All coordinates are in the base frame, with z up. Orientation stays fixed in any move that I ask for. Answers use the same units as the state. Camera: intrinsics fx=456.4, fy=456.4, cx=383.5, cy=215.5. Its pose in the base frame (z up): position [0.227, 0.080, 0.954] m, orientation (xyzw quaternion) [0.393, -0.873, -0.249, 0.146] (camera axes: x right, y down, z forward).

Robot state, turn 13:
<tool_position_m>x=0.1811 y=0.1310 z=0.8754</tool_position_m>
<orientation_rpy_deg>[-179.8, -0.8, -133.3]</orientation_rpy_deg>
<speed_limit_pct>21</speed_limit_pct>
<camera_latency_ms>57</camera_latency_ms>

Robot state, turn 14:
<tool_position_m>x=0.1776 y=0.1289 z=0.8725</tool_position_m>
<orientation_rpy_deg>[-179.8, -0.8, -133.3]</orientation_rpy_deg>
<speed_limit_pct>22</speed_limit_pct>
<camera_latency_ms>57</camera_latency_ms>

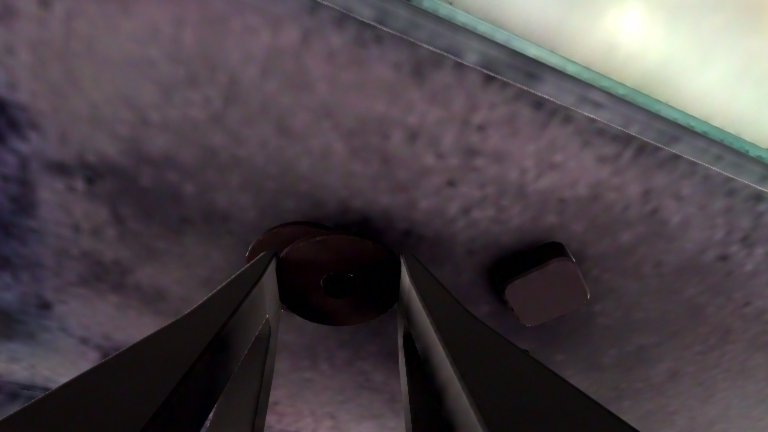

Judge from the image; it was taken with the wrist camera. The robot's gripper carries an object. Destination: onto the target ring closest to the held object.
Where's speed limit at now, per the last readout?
22%

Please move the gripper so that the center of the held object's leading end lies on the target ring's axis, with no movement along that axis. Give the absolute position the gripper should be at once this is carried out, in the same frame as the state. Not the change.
x=0.1788 y=0.1403 z=0.8725

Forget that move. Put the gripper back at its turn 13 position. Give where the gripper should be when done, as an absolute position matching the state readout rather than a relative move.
x=0.1811 y=0.1310 z=0.8754
